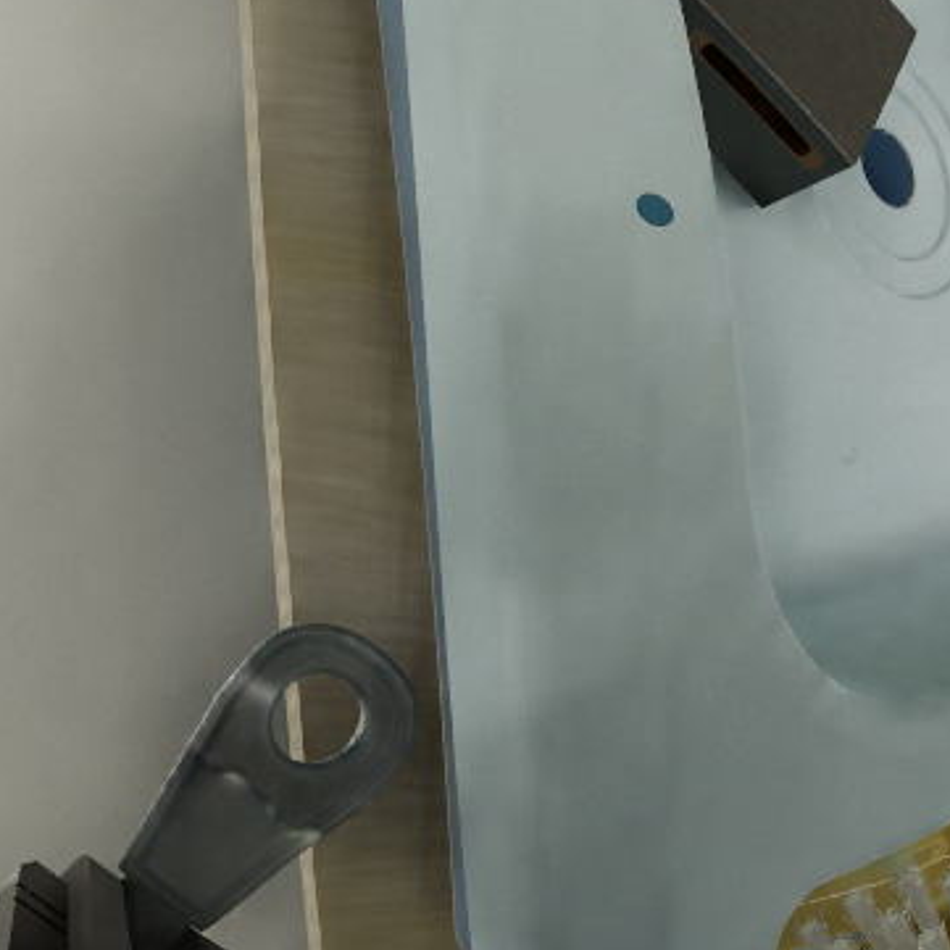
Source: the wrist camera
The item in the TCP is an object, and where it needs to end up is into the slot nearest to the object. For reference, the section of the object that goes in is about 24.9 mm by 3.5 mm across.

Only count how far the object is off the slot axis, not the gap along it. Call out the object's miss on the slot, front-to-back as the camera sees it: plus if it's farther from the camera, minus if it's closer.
+7.7 mm

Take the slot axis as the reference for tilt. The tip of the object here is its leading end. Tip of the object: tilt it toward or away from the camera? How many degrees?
Toward, 4°

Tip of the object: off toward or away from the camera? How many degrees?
Away, 4°

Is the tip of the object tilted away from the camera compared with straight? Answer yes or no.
yes
